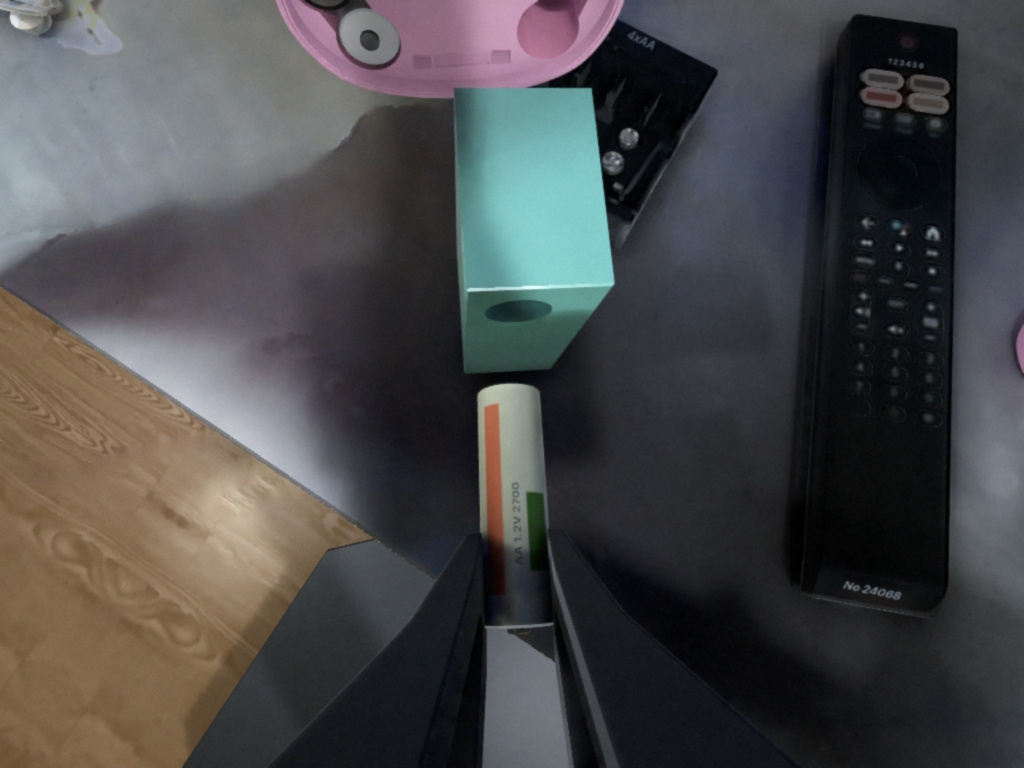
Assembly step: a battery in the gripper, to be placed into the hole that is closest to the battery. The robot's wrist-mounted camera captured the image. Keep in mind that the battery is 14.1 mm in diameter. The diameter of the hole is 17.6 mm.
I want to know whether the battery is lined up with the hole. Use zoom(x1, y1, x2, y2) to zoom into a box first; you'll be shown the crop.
zoom(90, 100, 670, 680)
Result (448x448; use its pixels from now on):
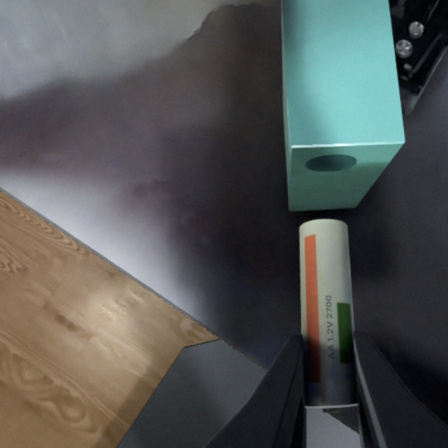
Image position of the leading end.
[323, 225]
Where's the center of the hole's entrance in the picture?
[330, 163]
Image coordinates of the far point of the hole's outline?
[331, 171]
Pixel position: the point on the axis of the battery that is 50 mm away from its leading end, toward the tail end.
[331, 412]
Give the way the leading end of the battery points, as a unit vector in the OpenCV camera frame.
[-0.04, -0.93, 0.37]
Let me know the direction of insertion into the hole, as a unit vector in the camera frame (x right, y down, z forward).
[-0.08, -0.98, 0.18]
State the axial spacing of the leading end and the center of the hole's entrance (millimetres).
22.9 mm
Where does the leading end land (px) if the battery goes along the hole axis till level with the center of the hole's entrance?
[317, 151]
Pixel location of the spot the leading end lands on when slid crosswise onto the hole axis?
[336, 230]
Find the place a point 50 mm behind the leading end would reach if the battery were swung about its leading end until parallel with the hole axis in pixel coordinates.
[336, 405]
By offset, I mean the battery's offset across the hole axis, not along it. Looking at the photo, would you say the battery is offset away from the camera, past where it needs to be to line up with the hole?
No
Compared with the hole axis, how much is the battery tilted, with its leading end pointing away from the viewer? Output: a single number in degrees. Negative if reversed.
11
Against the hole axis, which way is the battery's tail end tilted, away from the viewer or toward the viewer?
Toward
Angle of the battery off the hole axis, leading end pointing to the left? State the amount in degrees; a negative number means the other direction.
-1
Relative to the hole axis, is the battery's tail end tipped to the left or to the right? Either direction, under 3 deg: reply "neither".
neither
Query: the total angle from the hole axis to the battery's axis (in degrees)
11 deg
